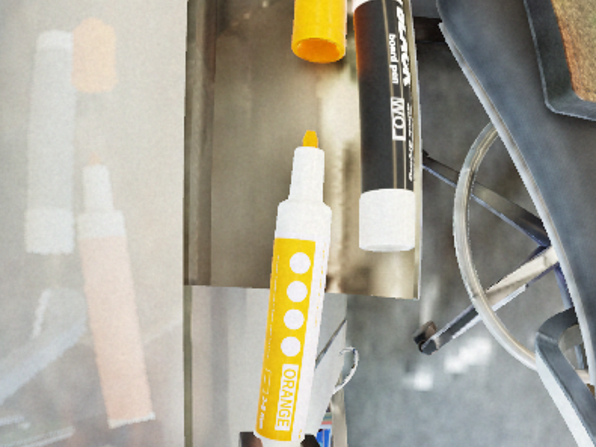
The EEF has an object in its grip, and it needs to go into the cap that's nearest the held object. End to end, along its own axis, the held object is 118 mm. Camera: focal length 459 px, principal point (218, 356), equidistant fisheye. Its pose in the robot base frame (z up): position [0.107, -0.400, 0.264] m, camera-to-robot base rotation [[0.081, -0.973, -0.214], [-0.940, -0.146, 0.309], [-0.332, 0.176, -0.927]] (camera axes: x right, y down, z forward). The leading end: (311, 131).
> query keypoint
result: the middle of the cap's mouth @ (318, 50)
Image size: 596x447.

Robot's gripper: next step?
Swing the object's back end 4 deg closer to the camera, pivoting on its leading end. Then guide it straight in.
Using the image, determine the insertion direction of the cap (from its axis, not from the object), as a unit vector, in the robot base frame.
[1.00, 0.00, -0.06]
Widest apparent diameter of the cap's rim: 42 px
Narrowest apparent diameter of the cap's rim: 20 px
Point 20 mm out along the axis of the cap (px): (315, 101)
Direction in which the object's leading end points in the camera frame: [0.08, -0.97, -0.23]
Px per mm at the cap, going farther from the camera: 1.4
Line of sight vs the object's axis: 74 deg
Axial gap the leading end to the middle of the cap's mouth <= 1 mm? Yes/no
No
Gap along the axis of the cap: 30.7 mm
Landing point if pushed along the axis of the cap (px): (316, 50)
